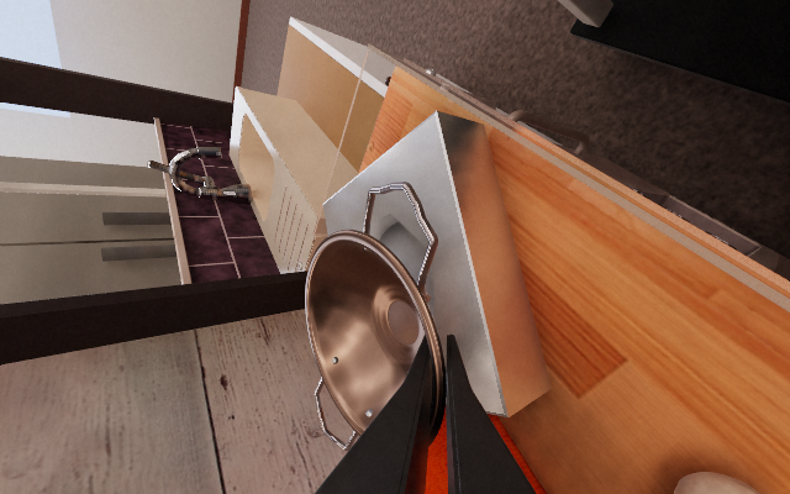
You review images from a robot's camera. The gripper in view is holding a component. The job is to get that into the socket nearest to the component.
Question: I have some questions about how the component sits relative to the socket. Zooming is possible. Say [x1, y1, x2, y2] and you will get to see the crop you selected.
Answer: [230, 114, 610, 494]
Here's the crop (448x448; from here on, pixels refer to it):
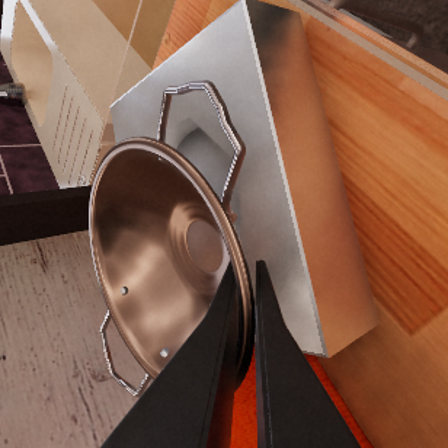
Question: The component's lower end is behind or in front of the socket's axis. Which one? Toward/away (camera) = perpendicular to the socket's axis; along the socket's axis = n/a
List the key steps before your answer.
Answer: Leading end at [205, 245], socket at [182, 206]
Gap along the axis ≈ 15.1 mm
Pushed straight in, it lands at [231, 239]
Its miss has a component of 40.3 px toward the viewer
Scale that way ≈ 1.25 px/mm
Offset = 40.3 / 1.25 = 32.2 mm
Answer: in front
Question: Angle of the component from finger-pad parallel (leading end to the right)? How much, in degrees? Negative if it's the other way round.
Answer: 39
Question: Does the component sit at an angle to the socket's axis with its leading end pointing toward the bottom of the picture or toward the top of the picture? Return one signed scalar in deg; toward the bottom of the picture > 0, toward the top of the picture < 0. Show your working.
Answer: Leading end at [205, 245]
30 mm back along its center line: [148, 268]
If it were straight, that would be at [146, 261]
The difference has a component of 7.5 px toward the bottom of the picture
At about 2.67 px/mm, that's 7.5 / 2.67 = 2.8 mm
Its tail end leans asin(2.8 / 30) = 5° that way, so its leading end points toward the top of the picture
Answer: -5
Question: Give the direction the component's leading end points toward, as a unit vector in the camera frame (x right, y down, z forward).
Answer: [0.76, -0.15, 0.64]
